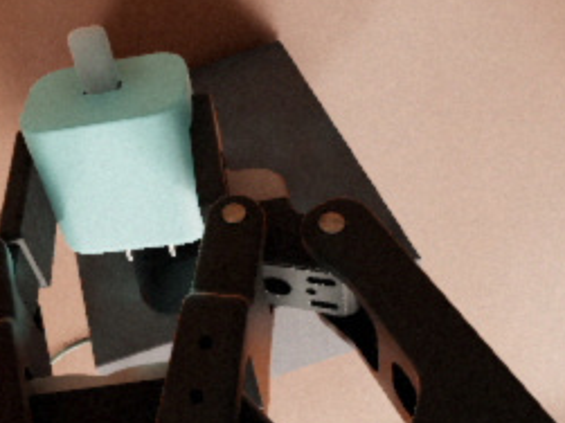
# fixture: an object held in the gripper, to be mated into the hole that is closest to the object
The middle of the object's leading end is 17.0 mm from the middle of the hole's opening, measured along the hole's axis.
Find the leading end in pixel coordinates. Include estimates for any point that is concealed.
(152, 251)
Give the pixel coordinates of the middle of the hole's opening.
(205, 251)
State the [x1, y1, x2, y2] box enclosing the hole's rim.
[130, 195, 285, 313]
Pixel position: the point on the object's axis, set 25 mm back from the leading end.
(132, 186)
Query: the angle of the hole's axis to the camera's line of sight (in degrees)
32.6°
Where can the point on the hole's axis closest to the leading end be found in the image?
(196, 220)
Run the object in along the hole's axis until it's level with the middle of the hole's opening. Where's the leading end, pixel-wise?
(164, 280)
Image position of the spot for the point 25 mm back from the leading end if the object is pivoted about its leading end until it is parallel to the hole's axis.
(132, 200)
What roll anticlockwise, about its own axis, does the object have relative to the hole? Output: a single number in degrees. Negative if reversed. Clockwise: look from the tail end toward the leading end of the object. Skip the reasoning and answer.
-14.5
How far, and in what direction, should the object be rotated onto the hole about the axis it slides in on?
14.5 degrees counterclockwise
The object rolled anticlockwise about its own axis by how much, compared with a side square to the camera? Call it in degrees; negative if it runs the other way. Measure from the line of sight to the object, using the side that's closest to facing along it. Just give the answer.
-15.8
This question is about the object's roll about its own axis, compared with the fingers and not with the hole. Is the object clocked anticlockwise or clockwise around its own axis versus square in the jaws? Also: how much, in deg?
Clockwise, 3.4°
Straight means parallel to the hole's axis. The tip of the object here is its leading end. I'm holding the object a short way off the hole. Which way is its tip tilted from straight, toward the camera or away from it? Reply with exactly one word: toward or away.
toward
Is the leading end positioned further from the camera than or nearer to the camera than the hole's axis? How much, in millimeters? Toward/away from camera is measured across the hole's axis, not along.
Nearer, 5.0 mm
